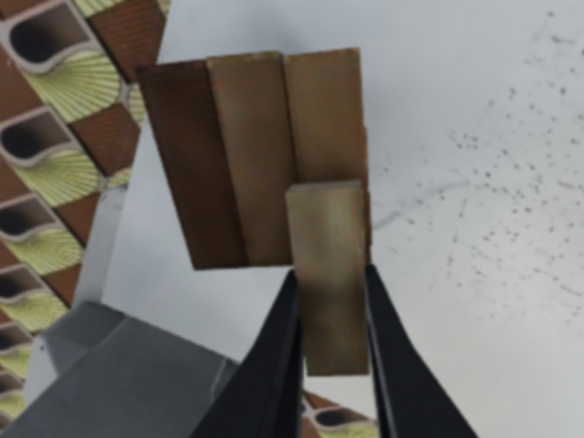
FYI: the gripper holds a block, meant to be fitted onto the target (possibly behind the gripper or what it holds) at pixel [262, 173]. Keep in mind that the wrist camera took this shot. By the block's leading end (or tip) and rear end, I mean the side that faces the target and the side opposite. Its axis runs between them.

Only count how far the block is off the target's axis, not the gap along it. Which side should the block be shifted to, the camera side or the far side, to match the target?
The camera side, 26.0 mm.

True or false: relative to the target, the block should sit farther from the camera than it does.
False

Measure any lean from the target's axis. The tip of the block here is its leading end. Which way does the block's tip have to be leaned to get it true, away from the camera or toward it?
Toward

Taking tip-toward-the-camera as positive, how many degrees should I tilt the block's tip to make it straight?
4 degrees

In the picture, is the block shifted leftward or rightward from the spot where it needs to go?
It's shifted rightward.
